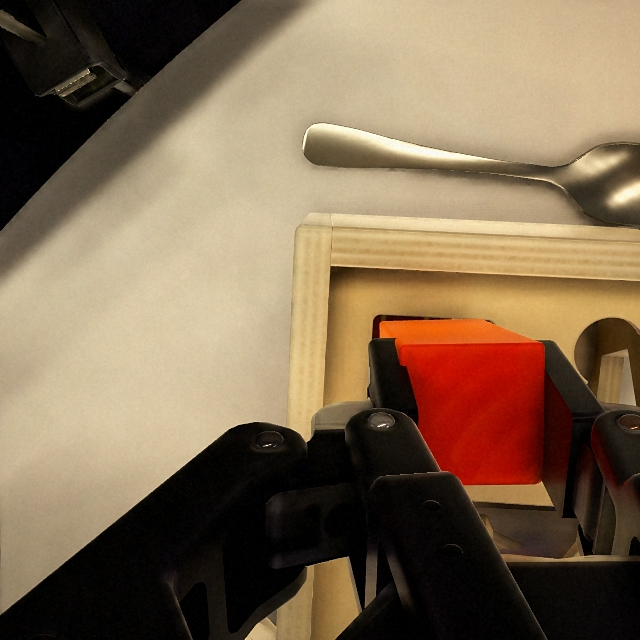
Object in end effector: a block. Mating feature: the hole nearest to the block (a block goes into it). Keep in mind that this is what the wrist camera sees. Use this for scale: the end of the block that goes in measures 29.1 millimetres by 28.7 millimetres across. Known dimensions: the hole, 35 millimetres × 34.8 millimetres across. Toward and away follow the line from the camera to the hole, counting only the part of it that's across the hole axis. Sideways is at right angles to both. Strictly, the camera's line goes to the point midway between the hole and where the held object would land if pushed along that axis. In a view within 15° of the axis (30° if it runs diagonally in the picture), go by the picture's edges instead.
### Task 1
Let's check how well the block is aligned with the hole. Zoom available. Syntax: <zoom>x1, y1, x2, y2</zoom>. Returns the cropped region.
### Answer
<zoom>270, 210, 520, 460</zoom>
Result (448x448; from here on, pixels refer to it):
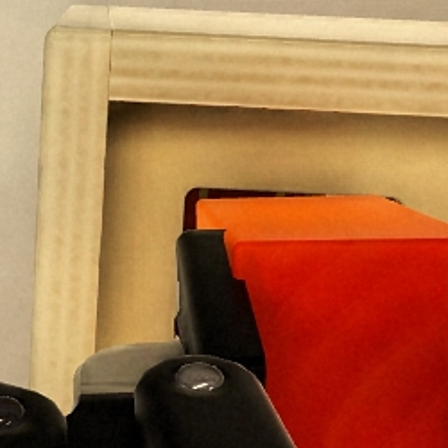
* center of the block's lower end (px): (290, 288)
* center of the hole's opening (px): (286, 299)
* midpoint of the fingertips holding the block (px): (334, 299)
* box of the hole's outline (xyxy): [171, 186, 404, 410]
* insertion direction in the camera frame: [0.01, -0.16, 0.99]
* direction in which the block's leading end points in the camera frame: [0.01, -0.08, 1.00]
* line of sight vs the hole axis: 16°
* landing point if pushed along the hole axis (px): (285, 279)
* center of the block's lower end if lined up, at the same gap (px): (292, 309)
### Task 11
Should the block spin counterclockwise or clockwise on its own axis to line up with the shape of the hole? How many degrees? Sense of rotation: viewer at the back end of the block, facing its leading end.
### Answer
5° clockwise
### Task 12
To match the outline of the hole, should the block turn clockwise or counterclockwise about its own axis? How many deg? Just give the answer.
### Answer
5° clockwise
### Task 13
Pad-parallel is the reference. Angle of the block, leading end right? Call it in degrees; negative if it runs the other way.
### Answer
0
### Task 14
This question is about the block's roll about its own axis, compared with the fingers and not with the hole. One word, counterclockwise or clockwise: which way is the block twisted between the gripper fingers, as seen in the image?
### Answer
counterclockwise
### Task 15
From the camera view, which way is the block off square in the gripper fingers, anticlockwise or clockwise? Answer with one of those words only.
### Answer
anticlockwise
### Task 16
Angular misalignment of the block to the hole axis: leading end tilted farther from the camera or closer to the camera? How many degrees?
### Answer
4° farther
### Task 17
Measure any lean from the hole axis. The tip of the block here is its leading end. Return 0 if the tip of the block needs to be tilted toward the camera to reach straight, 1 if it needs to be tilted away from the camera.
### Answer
0
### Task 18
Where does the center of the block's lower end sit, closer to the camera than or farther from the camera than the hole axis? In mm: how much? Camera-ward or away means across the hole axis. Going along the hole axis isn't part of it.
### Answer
3 mm closer
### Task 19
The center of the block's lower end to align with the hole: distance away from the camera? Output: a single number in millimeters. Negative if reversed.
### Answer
3
